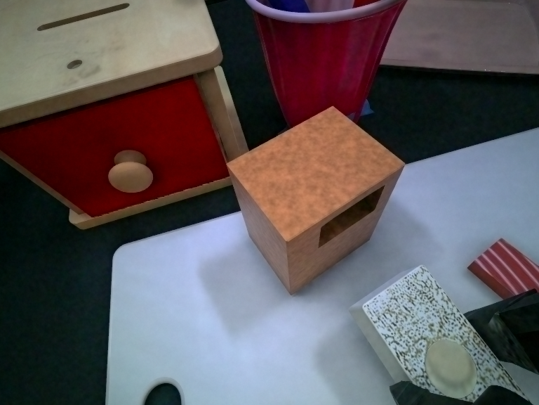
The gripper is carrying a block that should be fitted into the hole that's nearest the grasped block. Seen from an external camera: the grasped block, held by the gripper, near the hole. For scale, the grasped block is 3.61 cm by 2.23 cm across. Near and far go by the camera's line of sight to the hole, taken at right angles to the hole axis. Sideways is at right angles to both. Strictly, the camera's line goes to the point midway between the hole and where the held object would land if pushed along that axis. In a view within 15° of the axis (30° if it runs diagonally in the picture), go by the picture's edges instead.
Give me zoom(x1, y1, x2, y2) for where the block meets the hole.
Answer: zoom(219, 85, 539, 405)
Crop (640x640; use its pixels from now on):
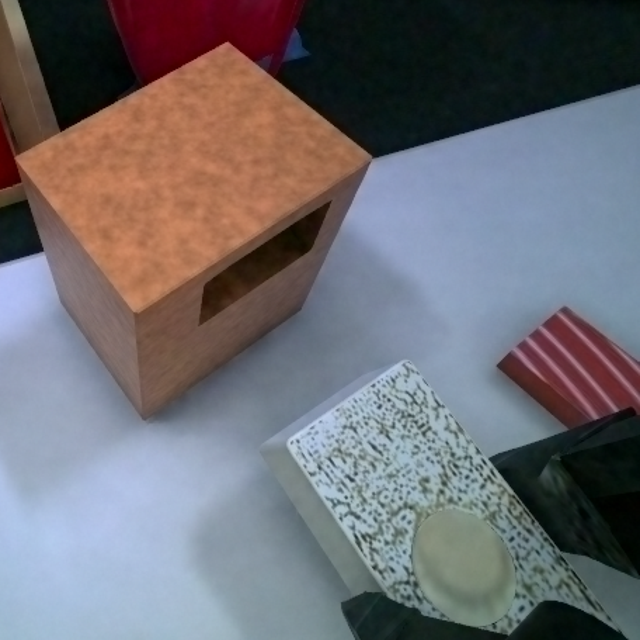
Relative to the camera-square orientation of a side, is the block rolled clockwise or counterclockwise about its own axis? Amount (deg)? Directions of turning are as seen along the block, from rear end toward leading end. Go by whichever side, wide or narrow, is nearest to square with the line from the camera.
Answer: Clockwise, 23°
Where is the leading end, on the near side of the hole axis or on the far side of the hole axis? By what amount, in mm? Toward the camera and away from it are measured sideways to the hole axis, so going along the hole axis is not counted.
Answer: Far side, 16.6 mm
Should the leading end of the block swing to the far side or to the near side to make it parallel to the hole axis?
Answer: Far side
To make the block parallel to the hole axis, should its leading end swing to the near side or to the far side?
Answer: Far side
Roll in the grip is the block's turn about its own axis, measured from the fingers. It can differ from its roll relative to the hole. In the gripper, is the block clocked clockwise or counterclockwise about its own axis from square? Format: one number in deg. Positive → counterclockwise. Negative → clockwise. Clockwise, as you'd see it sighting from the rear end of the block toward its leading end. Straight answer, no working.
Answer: 6
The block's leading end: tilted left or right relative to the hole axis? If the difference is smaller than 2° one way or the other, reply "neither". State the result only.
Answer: Right
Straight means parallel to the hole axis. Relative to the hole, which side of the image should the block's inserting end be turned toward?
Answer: Left
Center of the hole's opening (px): (263, 264)
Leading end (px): (328, 403)
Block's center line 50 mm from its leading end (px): (481, 616)
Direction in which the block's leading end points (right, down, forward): [-0.51, -0.80, 0.32]
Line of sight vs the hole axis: 73°
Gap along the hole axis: 30.6 mm
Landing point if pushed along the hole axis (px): (242, 307)
